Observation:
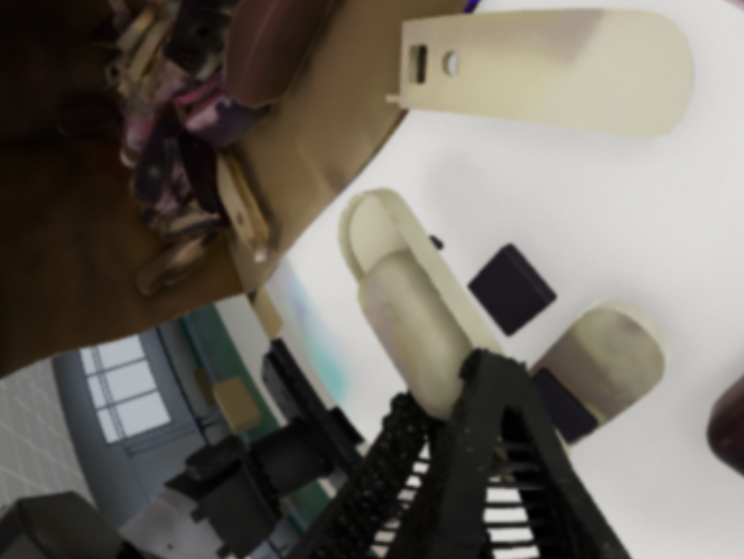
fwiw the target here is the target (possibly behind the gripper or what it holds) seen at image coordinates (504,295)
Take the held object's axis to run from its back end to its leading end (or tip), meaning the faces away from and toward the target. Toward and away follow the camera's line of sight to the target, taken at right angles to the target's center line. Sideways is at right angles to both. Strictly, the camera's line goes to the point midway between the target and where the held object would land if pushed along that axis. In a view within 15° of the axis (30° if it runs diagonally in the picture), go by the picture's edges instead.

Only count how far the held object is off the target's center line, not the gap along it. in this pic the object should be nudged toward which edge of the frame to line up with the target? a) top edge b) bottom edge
a

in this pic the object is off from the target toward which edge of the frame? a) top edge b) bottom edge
b

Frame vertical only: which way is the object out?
Toward the bottom

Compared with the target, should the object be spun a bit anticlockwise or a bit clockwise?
anticlockwise

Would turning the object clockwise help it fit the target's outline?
No.

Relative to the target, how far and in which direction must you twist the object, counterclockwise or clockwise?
Twist it 7° counterclockwise.
